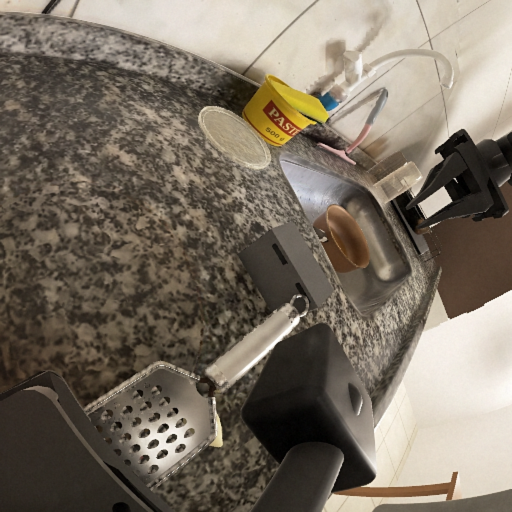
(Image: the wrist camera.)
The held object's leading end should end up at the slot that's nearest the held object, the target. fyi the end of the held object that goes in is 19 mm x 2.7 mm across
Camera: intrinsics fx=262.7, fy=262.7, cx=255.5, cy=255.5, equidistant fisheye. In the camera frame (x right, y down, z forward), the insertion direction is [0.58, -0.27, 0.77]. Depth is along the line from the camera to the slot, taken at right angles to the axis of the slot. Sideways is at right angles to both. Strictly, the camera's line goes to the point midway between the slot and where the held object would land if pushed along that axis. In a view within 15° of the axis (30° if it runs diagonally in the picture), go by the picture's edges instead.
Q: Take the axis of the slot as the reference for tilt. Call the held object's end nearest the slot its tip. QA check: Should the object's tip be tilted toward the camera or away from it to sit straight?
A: The tip should be tilted 8° away from the camera.
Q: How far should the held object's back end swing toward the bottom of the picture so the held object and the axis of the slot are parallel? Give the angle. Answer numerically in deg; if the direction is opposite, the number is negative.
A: 0
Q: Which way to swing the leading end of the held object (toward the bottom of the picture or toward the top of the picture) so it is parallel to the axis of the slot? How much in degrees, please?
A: 0°
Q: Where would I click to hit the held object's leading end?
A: (307, 298)
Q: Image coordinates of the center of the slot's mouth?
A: (302, 293)
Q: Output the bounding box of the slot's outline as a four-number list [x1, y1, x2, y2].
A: [295, 282, 310, 304]
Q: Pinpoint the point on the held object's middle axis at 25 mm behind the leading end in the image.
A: (291, 313)
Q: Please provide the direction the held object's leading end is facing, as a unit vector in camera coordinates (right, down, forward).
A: [0.64, -0.37, 0.67]
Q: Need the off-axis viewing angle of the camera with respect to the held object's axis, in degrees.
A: 44
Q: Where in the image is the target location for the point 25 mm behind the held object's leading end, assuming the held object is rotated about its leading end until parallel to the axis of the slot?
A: (293, 310)
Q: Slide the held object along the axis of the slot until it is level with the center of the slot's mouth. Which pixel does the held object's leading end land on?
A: (307, 298)
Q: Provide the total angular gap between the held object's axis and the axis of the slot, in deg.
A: 8
